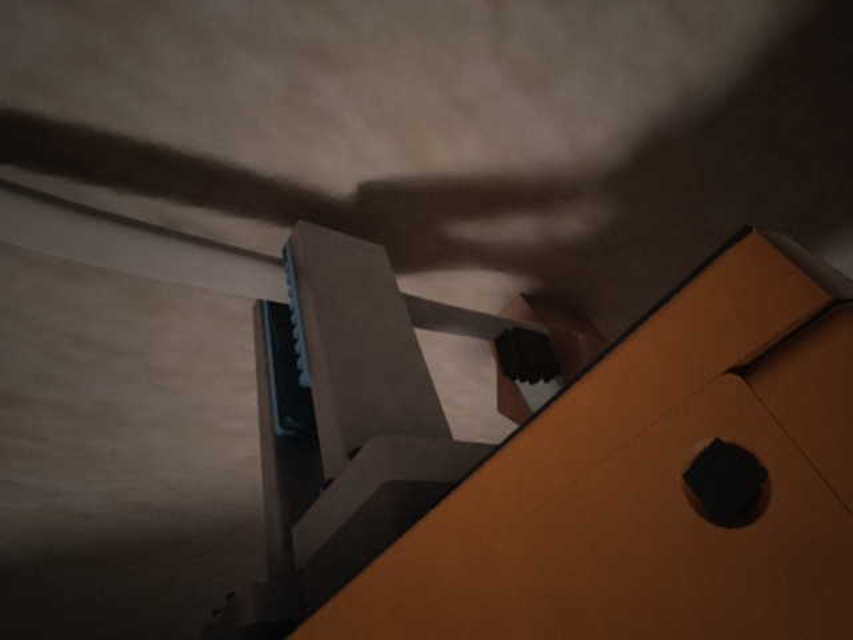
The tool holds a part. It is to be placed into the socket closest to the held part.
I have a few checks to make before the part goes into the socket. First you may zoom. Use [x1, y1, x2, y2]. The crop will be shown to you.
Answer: [340, 210, 670, 540]
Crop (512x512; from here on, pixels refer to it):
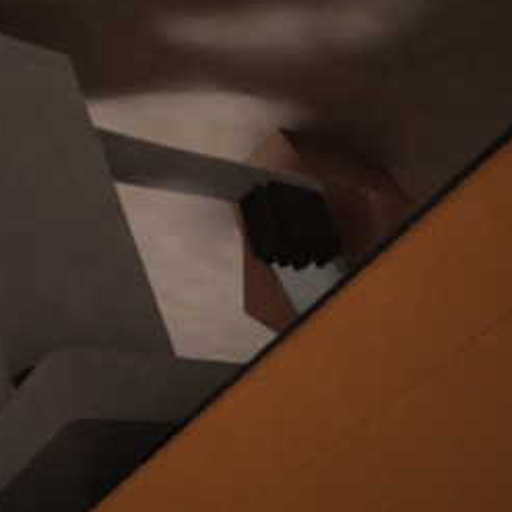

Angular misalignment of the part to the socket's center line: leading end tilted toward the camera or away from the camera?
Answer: toward

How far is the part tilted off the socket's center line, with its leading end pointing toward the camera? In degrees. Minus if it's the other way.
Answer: 7

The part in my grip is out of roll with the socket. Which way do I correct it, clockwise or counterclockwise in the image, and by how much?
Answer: Counterclockwise, by 7°.

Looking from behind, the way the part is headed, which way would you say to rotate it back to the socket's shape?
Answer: Counterclockwise.

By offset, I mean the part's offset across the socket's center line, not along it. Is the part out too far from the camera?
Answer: No

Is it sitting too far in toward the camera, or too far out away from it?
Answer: Too far in toward the camera

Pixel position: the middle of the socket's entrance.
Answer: (304, 258)

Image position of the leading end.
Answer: (324, 228)

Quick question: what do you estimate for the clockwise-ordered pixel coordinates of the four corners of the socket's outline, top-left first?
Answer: (260, 244), (310, 199), (354, 274), (299, 318)

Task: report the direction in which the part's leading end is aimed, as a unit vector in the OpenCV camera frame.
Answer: [0.81, 0.20, 0.55]

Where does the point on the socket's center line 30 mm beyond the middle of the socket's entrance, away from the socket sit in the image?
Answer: (213, 239)

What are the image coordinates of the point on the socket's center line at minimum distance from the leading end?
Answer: (292, 255)

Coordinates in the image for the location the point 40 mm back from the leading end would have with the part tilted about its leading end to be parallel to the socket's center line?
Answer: (194, 196)

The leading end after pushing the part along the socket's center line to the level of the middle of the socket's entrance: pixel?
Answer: (336, 231)
